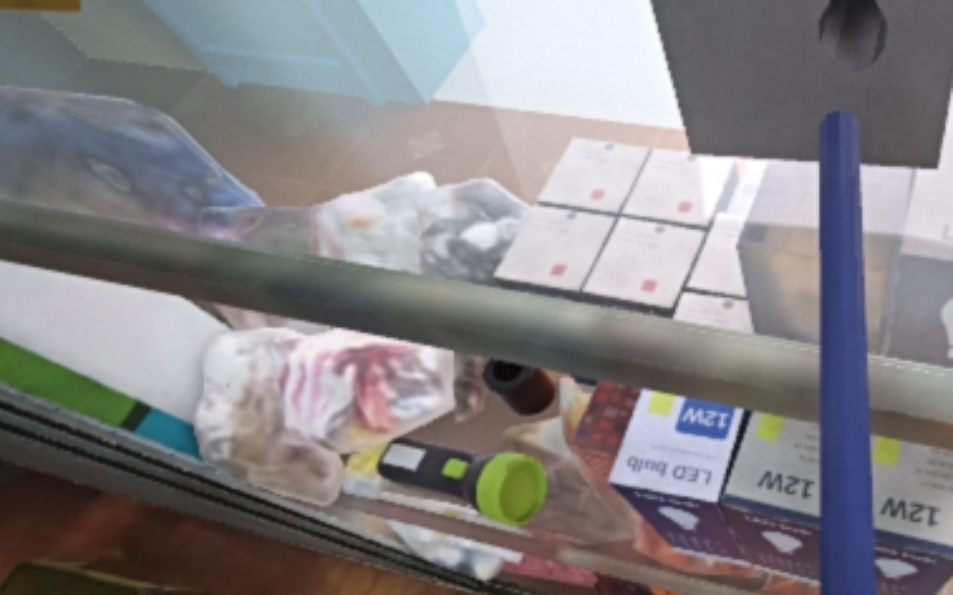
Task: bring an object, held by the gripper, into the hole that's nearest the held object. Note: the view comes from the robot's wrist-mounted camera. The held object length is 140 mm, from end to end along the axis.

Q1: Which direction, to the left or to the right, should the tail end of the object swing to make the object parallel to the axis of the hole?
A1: Left
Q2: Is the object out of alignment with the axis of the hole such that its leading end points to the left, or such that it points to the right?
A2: Left
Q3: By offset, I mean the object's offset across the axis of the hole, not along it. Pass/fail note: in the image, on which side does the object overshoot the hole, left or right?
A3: Right
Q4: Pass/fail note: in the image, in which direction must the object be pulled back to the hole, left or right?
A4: Left
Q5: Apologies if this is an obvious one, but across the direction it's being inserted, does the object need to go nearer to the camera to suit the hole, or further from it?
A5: nearer
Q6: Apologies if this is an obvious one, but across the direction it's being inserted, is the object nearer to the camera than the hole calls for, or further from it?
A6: further
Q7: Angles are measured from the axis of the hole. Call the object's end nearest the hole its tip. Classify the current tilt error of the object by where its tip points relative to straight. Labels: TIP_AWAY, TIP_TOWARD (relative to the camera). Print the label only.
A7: TIP_TOWARD
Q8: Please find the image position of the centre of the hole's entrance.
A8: (852, 33)
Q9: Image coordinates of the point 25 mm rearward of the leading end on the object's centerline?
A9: (841, 242)
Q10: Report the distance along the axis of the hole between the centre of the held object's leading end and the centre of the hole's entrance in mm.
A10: 20.0 mm
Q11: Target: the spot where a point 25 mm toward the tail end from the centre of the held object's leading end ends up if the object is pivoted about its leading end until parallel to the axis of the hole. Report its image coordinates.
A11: (817, 221)
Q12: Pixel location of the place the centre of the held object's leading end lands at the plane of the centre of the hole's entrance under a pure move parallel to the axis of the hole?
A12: (854, 62)
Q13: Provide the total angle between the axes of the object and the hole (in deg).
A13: 15
